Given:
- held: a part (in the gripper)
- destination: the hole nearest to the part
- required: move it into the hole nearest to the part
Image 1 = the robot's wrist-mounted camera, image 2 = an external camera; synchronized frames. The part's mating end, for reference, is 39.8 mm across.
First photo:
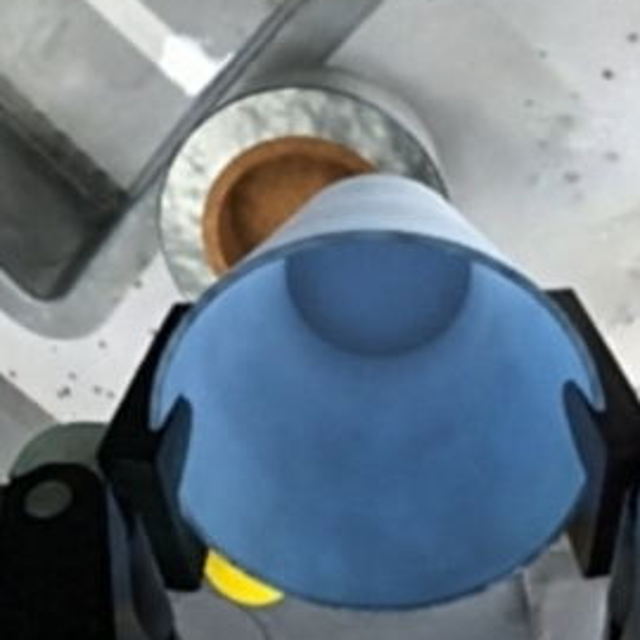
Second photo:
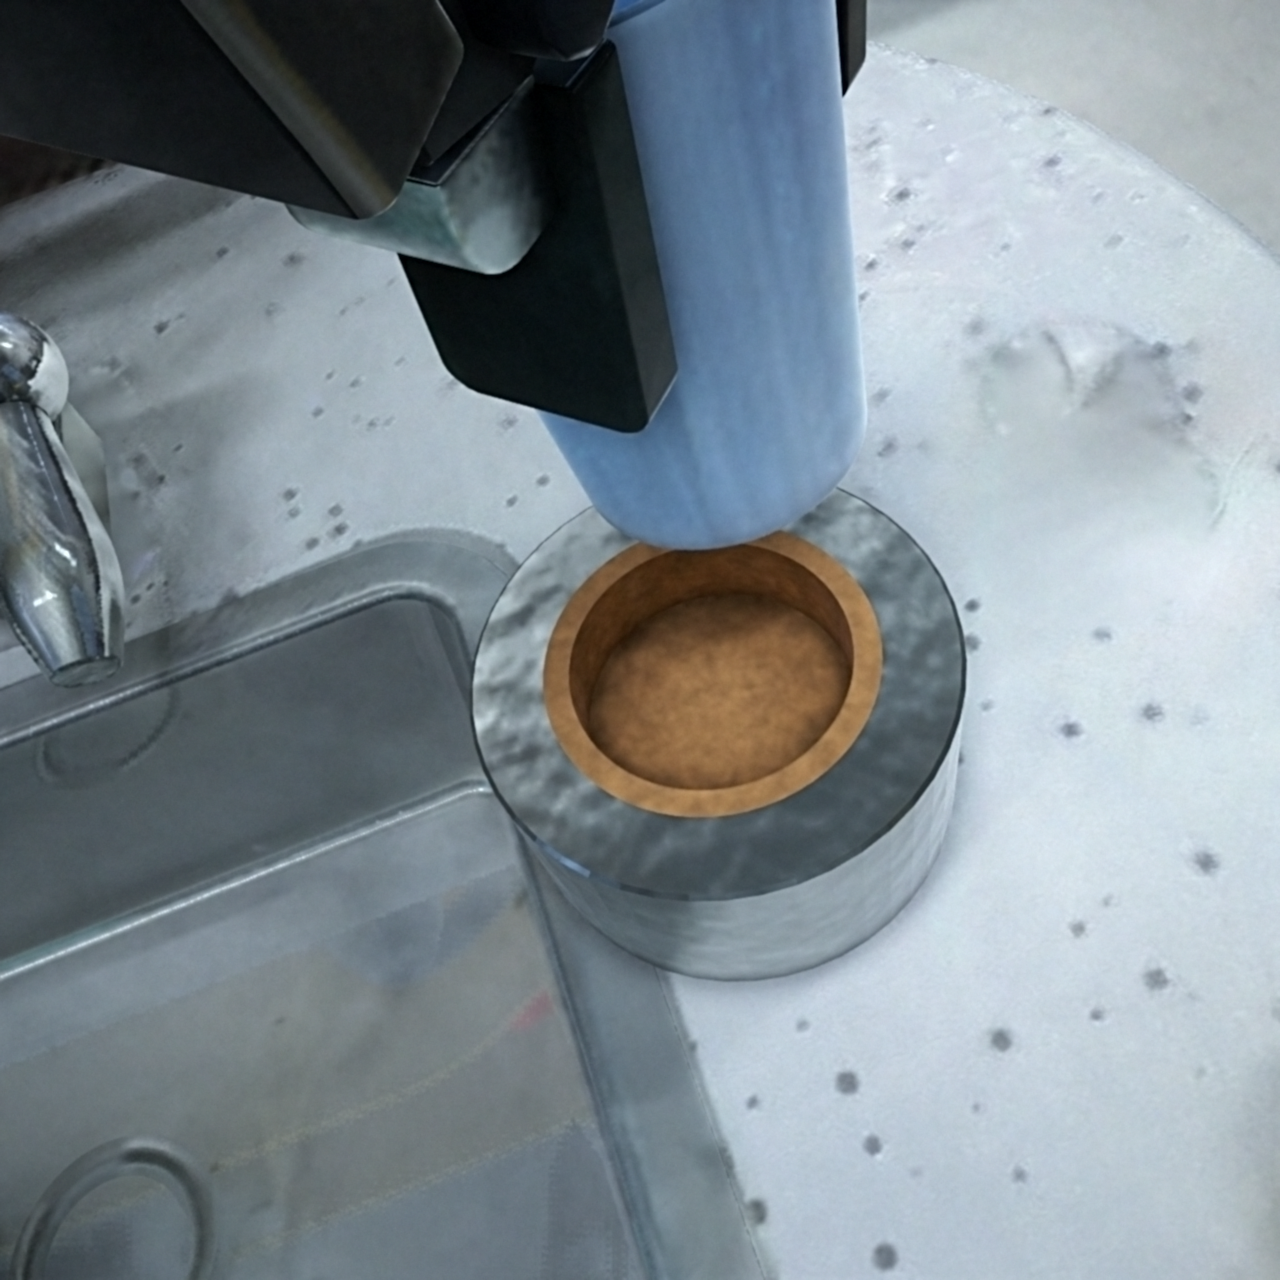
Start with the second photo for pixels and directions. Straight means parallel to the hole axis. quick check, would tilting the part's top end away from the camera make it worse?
yes

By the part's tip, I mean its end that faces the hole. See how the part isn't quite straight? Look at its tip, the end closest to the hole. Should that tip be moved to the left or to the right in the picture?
Left

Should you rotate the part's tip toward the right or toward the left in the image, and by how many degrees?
Toward the left, 6°

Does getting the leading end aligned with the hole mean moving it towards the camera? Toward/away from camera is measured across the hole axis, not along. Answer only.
Yes

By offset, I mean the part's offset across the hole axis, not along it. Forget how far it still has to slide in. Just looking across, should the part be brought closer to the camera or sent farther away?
closer
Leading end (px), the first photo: (378, 268)
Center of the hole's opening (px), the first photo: (301, 236)
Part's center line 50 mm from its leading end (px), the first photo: (377, 384)
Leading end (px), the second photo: (722, 441)
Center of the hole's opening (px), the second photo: (708, 658)
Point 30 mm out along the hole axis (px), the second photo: (676, 531)
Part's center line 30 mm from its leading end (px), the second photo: (660, 253)
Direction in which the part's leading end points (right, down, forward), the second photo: [0.29, 0.57, 0.77]
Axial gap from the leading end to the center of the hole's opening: 25.2 mm
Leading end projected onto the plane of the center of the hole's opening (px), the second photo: (742, 553)
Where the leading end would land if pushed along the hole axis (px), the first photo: (379, 223)

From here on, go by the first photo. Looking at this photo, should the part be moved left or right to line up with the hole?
It should be moved left.

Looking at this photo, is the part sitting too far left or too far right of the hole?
It's sitting too far right.
